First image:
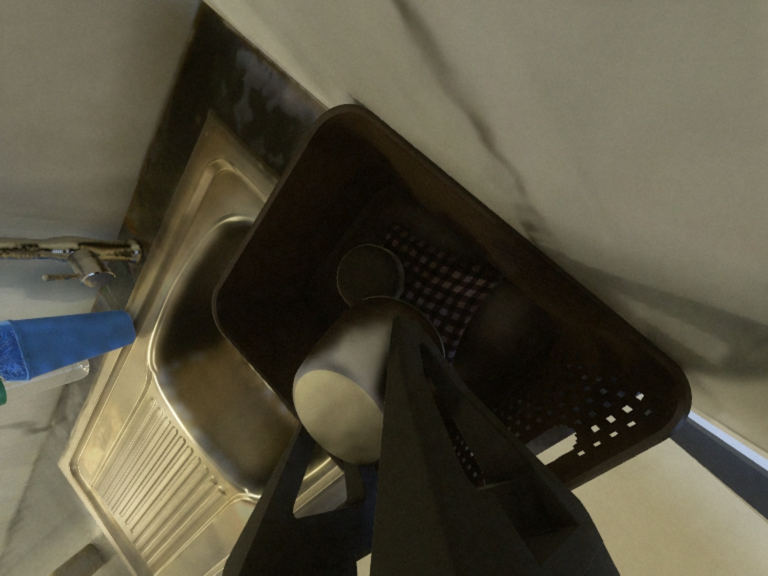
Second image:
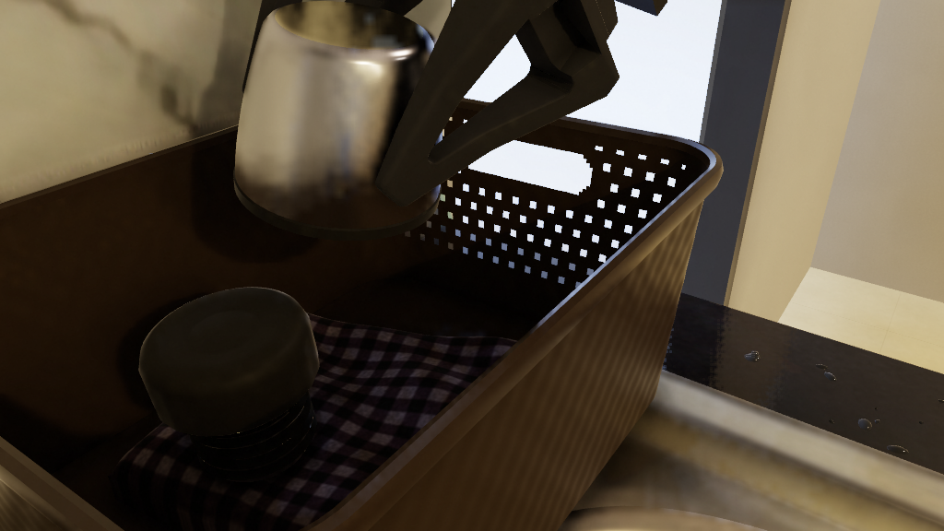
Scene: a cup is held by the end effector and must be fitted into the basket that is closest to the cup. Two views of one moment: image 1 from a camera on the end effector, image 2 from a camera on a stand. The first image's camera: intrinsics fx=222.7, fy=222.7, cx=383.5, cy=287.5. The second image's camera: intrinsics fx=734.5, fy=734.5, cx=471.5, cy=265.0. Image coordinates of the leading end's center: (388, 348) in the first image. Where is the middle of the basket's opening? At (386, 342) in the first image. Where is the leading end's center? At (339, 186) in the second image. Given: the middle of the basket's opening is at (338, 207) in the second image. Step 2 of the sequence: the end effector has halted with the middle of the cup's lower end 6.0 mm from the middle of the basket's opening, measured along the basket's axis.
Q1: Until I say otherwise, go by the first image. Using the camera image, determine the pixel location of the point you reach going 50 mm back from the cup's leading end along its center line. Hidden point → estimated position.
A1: (341, 413)

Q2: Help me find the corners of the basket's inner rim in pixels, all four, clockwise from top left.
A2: (337, 93), (712, 404), (427, 553), (210, 309)

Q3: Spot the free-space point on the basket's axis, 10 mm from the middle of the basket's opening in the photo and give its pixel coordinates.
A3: (381, 348)

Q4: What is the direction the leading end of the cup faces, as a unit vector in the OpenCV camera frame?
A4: [0.39, -0.28, 0.88]

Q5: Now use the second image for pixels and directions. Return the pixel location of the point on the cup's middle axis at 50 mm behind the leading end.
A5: (351, 33)

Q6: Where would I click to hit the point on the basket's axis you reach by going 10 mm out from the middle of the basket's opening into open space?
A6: (335, 178)

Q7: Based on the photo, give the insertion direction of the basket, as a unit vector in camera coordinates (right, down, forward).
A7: [0.00, 0.87, 0.49]

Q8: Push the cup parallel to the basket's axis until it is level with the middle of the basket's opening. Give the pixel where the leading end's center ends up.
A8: (341, 203)

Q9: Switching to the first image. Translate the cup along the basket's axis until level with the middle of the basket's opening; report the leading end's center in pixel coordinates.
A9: (391, 344)

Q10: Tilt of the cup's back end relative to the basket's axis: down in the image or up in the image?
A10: Down

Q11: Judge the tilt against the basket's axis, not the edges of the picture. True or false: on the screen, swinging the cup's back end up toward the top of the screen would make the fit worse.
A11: False

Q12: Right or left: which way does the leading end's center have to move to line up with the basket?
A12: Left

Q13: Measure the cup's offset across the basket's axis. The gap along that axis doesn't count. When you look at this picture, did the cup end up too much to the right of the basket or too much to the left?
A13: right

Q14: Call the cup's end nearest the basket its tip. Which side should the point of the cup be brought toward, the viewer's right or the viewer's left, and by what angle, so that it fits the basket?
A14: The viewer's left, 6°

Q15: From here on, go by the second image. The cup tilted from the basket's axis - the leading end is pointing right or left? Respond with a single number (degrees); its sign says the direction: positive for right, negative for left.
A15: -8

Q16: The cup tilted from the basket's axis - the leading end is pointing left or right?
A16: Left
